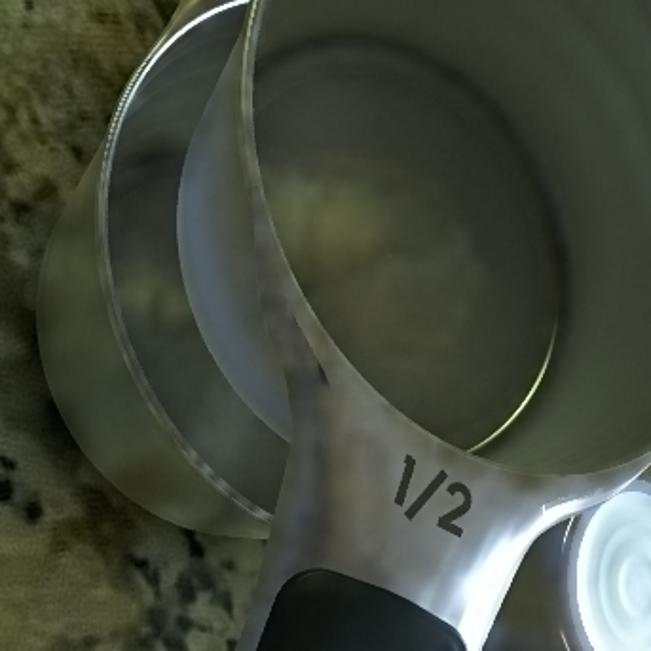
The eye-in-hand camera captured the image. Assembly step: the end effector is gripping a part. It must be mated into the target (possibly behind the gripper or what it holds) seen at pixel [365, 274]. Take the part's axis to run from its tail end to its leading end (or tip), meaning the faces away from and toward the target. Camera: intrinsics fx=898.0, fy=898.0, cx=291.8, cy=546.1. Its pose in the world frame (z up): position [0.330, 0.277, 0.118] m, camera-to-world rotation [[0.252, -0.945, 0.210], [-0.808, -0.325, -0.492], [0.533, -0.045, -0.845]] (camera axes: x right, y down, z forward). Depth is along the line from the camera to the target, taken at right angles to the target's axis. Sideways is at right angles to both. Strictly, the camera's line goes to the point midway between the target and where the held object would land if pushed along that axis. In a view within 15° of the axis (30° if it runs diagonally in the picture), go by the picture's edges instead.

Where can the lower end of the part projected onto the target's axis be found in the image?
[394, 259]
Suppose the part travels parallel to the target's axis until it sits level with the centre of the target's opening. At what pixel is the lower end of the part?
[358, 276]
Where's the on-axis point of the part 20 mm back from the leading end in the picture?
[466, 210]
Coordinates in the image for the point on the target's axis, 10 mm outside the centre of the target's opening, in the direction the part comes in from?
[406, 253]
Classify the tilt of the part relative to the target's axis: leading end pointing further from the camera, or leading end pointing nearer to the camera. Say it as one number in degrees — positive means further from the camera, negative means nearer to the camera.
7.6
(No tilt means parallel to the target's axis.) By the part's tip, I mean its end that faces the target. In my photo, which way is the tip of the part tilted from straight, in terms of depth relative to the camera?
Away from the camera
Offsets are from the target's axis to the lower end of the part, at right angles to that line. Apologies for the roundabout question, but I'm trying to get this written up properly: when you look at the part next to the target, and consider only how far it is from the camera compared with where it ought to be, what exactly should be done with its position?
Move it farther from the camera
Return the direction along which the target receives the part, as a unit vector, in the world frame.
[0.00, 0.00, -1.00]
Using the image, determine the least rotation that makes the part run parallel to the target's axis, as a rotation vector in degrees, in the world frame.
[8, 3, 0]
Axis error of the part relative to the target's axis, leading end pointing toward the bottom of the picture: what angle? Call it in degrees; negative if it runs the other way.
3.5
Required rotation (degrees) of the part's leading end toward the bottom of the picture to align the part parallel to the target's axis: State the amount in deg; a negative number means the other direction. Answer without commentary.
-3.5
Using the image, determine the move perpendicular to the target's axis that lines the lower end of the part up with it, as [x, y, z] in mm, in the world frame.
[1.0, -1.0, 0.0]
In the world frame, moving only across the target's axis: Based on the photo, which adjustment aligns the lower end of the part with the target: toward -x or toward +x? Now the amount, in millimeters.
1.0 mm +x
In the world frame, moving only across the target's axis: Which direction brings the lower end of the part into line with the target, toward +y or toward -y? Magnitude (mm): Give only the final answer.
1.0 mm -y
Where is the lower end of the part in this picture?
[387, 261]
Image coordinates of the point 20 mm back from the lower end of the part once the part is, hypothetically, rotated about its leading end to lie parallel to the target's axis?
[484, 213]
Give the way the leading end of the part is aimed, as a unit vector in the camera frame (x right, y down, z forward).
[-0.40, 0.03, 0.91]
